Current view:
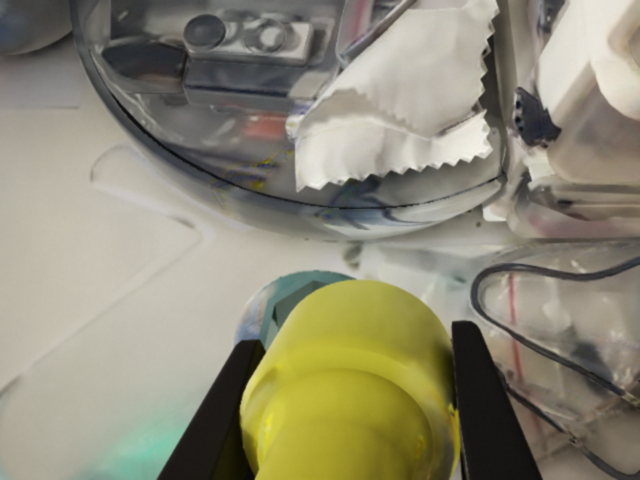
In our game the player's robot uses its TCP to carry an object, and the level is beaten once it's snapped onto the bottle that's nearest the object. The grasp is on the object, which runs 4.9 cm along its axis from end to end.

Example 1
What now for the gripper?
Swing the object's top 11° right and 32° toward the top of the picture, pivoting on its lower end. Move the object 6.2 mm left and 6.2 mm toward the top of the picture. Then guide it straight on.
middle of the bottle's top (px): (324, 337)
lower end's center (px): (365, 364)
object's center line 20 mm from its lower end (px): (349, 425)
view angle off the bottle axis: 12°
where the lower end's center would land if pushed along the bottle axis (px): (360, 373)
